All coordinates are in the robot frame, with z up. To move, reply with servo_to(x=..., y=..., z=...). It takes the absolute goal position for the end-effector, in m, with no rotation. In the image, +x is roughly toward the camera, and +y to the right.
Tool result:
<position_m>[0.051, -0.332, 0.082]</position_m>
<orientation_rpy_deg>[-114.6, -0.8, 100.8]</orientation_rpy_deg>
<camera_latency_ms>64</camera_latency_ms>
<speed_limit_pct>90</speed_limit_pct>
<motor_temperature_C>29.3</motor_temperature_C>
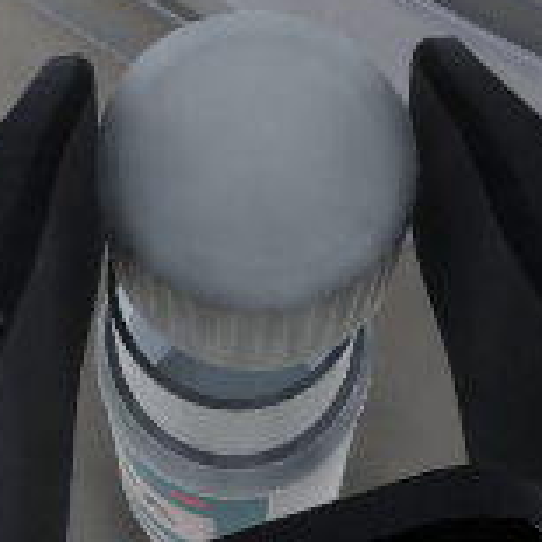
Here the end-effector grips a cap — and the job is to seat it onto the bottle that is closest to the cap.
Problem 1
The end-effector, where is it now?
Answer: [0.051, -0.332, 0.082]
